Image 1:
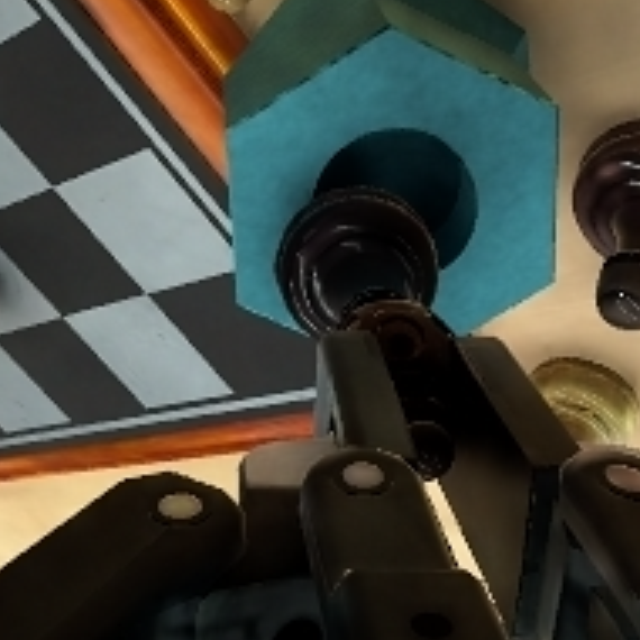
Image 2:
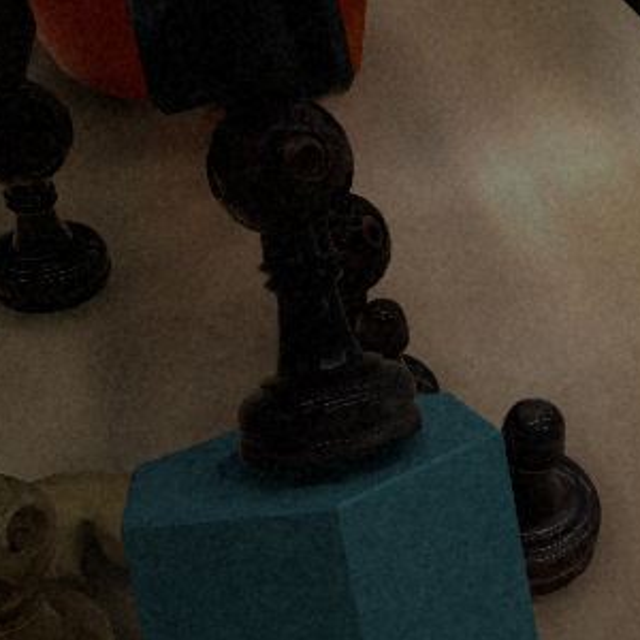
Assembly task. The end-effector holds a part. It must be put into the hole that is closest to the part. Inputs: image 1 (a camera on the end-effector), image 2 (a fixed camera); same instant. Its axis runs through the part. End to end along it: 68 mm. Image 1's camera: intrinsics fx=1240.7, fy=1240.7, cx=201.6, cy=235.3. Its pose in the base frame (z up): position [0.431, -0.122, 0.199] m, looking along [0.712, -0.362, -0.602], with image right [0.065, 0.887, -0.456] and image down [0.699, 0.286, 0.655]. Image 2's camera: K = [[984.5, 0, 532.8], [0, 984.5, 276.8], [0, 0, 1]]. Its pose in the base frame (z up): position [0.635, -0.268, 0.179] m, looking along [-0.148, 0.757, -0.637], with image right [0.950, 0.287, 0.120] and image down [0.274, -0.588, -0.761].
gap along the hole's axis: 2.7 mm
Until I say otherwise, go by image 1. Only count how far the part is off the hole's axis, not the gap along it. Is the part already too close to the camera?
No
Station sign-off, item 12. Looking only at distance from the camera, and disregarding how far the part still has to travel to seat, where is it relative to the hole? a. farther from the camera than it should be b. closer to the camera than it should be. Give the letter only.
a
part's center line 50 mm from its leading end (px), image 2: (271, 120)
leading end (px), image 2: (334, 442)
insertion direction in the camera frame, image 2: [0.16, 0.98, 0.13]
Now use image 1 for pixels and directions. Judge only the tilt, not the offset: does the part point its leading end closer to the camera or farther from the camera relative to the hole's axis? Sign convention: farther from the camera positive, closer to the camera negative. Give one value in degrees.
1
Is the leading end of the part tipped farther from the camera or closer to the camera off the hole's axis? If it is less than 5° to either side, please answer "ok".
ok
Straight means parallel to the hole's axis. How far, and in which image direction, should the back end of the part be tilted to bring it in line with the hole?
2° to the left
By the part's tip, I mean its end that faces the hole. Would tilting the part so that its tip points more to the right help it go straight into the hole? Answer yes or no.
yes
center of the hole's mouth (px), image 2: (309, 448)
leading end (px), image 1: (353, 262)
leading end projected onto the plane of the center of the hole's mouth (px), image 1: (351, 255)
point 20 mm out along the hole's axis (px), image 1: (410, 254)
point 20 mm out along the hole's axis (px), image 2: (286, 330)
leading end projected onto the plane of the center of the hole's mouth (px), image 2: (338, 459)
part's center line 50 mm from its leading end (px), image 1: (399, 398)
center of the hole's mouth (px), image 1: (393, 210)
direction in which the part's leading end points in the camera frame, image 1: [-0.01, -0.36, 0.93]
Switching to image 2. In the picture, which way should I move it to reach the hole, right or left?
left
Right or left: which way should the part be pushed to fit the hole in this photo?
It should be pushed to the left.
